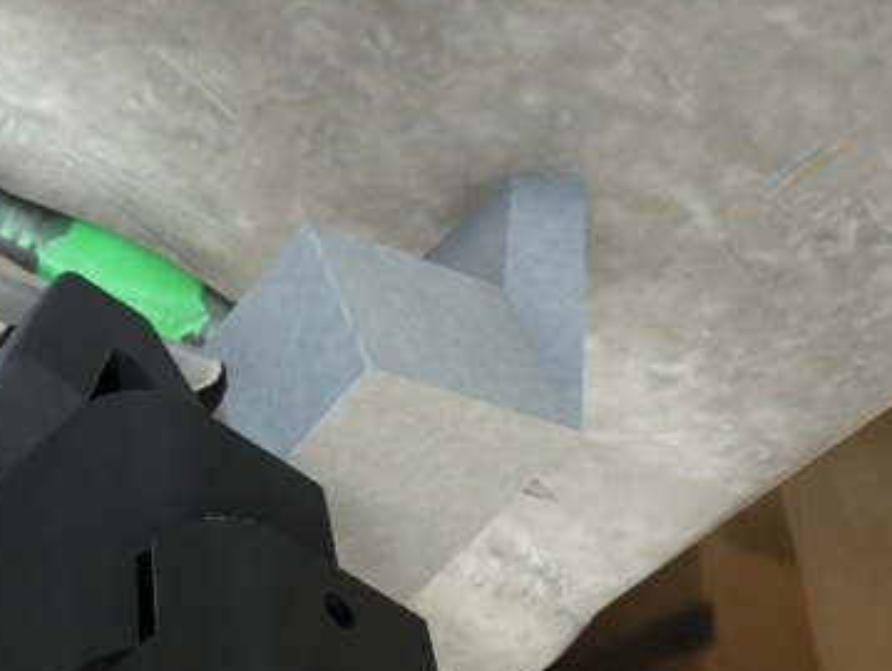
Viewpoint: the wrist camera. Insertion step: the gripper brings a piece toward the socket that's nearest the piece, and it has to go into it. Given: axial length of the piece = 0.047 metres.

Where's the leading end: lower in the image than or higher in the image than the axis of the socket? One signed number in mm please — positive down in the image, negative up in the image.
-3.2
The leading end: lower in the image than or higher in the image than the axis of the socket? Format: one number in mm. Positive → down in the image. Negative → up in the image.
-3.2
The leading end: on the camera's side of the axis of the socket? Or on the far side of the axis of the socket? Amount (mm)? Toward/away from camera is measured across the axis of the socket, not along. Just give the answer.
4.7 mm to the camera's side
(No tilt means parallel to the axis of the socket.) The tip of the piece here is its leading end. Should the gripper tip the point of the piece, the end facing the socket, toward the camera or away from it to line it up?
Toward the camera
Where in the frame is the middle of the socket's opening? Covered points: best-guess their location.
(206, 400)
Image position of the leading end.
(215, 379)
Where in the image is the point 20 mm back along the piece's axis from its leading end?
(109, 340)
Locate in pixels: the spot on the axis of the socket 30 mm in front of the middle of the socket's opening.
(20, 349)
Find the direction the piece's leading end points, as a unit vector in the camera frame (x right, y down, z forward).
[0.71, 0.36, 0.61]
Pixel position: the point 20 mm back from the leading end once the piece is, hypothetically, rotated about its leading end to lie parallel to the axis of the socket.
(92, 344)
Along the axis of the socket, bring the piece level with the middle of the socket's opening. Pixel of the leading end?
(230, 383)
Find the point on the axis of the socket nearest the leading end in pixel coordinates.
(191, 396)
